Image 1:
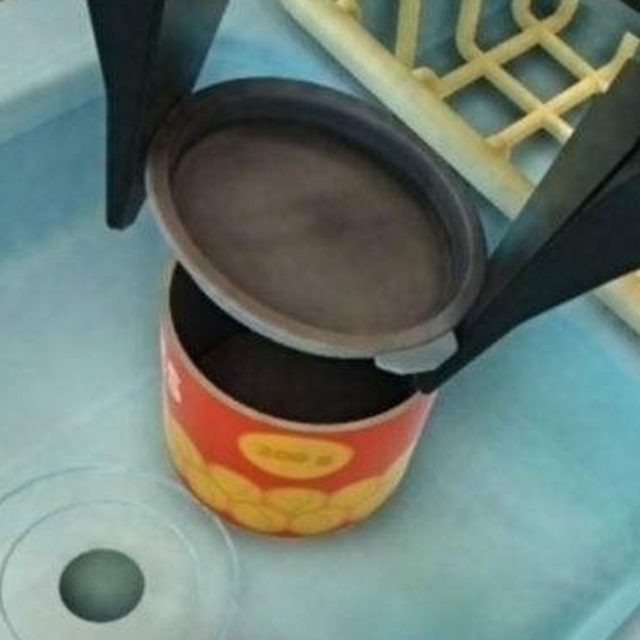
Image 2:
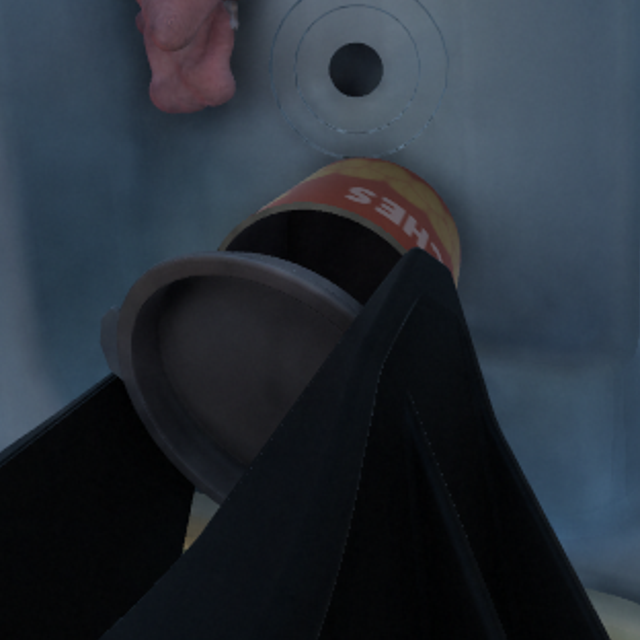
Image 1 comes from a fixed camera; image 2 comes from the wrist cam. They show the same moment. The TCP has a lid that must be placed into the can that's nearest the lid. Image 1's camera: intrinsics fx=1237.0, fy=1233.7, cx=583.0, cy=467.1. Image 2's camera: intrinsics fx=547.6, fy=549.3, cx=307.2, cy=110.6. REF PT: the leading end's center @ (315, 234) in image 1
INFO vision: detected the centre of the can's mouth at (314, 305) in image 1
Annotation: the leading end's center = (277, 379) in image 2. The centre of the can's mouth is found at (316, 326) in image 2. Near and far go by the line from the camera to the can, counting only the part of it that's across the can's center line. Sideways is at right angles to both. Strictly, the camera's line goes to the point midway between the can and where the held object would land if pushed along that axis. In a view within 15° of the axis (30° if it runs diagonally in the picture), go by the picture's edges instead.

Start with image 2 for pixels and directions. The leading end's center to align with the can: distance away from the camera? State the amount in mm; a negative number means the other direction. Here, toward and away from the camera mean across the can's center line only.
3.0
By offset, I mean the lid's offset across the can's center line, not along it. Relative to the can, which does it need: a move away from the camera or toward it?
away
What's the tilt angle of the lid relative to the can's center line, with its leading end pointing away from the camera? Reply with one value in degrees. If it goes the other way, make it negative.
-11.3
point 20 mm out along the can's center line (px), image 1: (326, 248)
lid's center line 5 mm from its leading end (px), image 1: (323, 218)
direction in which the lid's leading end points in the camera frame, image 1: [-0.46, 0.49, 0.73]
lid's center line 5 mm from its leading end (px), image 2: (266, 398)
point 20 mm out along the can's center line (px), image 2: (286, 375)
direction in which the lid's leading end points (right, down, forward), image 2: [0.40, -0.32, 0.86]
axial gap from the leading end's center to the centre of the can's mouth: 25.8 mm
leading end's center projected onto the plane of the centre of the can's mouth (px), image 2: (318, 315)
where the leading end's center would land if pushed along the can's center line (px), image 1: (301, 310)
